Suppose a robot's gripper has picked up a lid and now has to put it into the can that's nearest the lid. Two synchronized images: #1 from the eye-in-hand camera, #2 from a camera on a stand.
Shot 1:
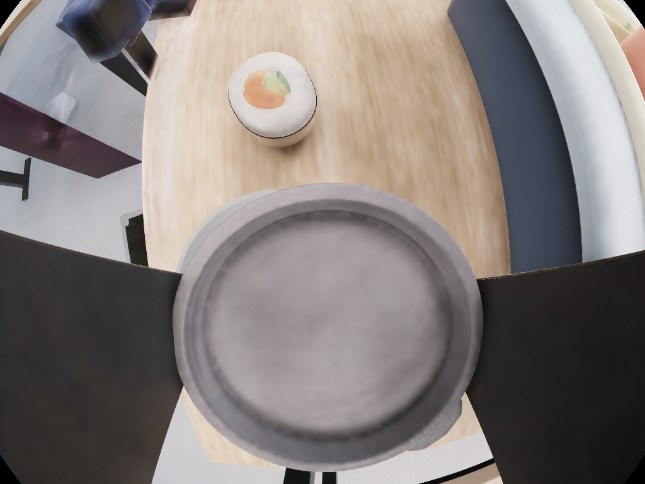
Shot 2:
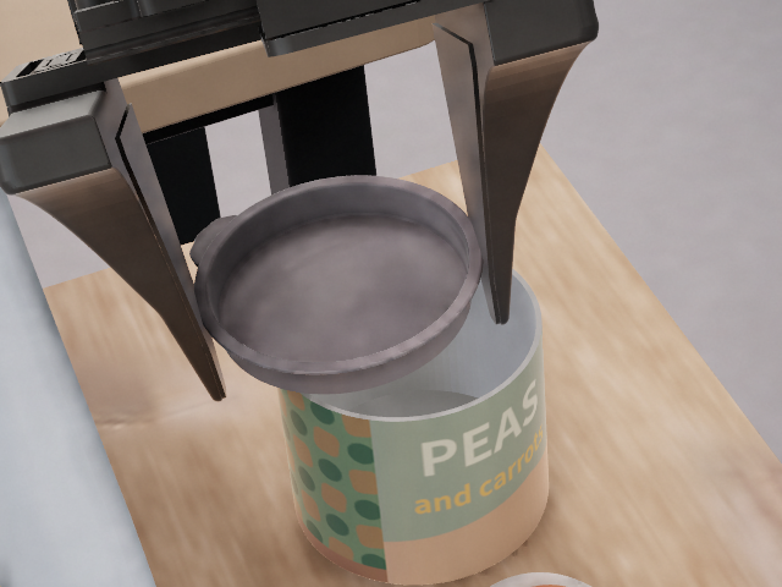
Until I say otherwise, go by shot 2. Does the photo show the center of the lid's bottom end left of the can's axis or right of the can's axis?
Left
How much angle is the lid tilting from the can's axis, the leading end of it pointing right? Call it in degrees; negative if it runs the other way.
2.9
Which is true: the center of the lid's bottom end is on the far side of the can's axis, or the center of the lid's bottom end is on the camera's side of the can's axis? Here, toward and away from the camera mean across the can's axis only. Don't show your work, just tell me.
Far side
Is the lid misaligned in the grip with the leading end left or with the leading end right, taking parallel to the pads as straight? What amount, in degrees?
Left, 2.1°
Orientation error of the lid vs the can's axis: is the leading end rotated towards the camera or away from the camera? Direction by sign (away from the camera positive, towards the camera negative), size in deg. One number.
1.2
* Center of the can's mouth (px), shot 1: [279, 313]
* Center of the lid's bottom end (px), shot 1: [329, 340]
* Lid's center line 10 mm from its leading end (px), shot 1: [332, 359]
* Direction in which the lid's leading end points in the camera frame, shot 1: [-0.03, -0.01, 1.00]
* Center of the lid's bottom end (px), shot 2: [344, 302]
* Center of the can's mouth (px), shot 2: [405, 327]
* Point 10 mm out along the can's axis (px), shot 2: [401, 294]
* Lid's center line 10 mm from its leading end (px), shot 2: [337, 270]
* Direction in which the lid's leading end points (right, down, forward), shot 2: [0.14, 0.73, 0.67]
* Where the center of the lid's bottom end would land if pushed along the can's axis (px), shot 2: [347, 328]
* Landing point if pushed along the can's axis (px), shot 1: [329, 328]
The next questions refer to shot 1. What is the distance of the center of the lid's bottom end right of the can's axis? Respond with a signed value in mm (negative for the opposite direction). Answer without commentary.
13.4
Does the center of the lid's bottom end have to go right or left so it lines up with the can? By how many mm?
Left, 13.4 mm
